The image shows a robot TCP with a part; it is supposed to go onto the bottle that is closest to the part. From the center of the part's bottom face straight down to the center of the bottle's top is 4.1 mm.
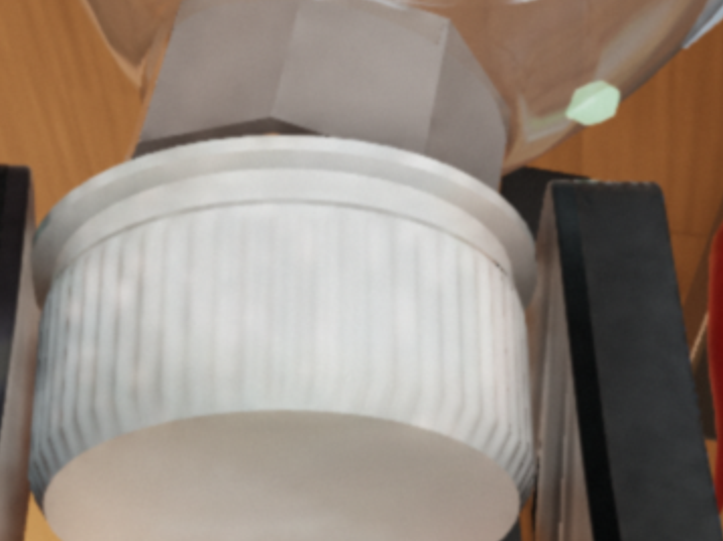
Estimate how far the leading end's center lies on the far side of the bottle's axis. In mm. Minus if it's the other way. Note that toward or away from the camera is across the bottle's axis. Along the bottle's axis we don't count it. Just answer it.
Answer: -3
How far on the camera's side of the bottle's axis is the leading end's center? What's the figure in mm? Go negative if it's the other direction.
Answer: 3
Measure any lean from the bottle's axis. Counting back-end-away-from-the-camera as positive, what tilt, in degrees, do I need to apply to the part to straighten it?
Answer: -3.4 degrees
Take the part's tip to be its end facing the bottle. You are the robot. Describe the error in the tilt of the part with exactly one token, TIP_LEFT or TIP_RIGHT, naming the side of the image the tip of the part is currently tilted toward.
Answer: TIP_LEFT
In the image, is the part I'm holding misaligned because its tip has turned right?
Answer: No
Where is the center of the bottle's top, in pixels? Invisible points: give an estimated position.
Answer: (293, 239)
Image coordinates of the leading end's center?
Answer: (283, 267)
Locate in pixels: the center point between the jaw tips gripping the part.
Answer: (283, 264)
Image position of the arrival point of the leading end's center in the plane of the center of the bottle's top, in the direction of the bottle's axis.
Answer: (296, 213)
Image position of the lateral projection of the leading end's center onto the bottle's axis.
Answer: (280, 293)
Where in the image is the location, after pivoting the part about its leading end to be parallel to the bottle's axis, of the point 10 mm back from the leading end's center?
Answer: (250, 410)
